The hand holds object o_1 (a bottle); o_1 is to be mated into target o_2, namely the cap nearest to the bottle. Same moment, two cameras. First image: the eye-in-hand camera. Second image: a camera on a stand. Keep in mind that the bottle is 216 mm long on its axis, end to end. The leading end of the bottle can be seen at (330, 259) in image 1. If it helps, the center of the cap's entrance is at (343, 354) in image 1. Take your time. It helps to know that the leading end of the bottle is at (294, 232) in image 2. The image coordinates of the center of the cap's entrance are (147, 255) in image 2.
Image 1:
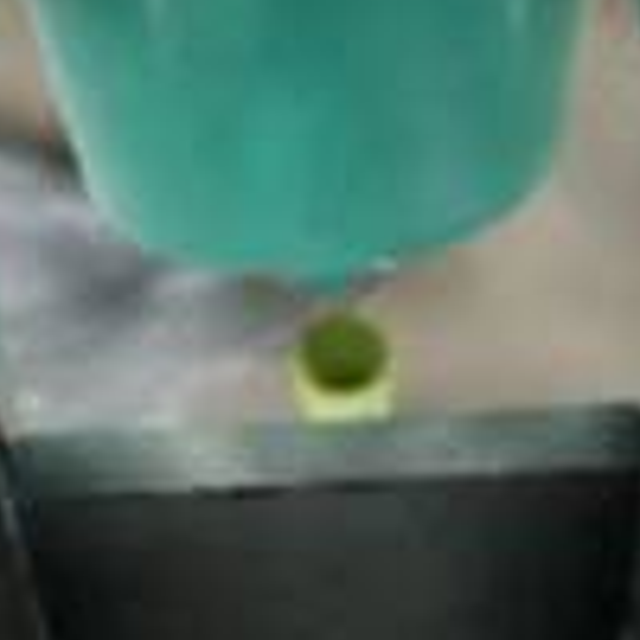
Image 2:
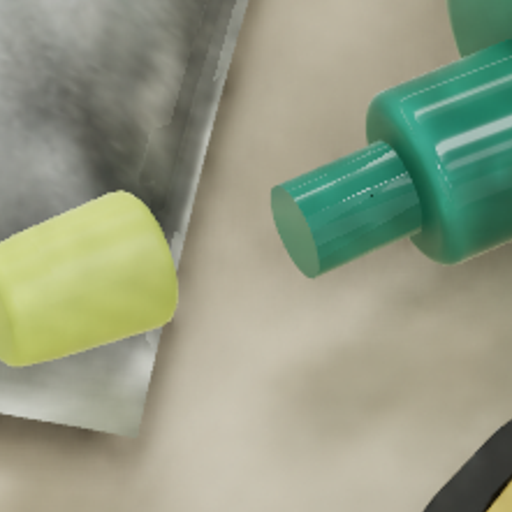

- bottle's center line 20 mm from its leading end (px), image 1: (324, 174)
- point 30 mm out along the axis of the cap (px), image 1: (328, 216)
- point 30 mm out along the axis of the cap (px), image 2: (454, 144)
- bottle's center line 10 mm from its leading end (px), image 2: (396, 188)
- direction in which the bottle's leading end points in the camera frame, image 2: [-0.88, 0.40, -0.24]
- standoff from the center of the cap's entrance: 15 mm
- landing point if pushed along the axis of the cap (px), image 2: (144, 287)
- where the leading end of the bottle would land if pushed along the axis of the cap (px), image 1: (337, 323)
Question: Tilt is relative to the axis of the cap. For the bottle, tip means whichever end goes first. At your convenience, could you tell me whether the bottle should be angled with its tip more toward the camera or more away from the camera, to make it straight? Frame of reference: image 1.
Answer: Toward
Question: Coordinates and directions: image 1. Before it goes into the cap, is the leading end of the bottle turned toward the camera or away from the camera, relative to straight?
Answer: away
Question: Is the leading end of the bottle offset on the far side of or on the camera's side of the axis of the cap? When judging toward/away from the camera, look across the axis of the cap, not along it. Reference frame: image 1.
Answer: far side
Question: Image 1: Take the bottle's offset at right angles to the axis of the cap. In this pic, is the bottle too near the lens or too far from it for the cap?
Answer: Too far
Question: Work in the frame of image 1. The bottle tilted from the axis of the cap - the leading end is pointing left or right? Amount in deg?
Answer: 1° left
